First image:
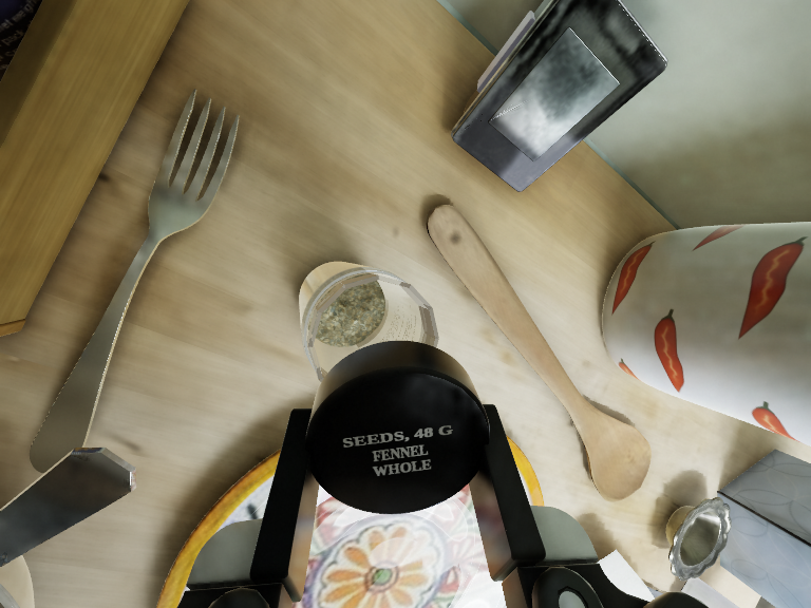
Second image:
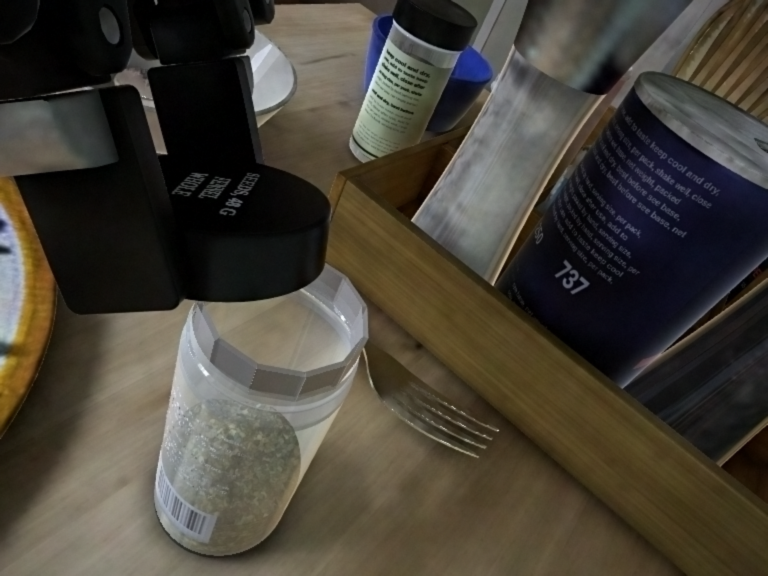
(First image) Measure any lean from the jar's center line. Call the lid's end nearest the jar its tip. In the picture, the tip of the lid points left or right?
right

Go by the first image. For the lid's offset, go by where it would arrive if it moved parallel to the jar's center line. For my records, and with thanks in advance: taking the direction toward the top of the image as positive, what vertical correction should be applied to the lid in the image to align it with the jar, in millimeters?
+19 mm

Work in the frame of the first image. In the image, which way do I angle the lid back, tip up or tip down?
Tip down

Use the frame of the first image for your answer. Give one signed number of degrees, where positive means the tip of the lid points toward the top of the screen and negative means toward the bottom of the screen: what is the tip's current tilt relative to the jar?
11

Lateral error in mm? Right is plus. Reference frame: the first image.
3 mm

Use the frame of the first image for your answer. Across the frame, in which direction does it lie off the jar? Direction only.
right

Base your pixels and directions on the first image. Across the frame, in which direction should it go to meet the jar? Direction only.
left
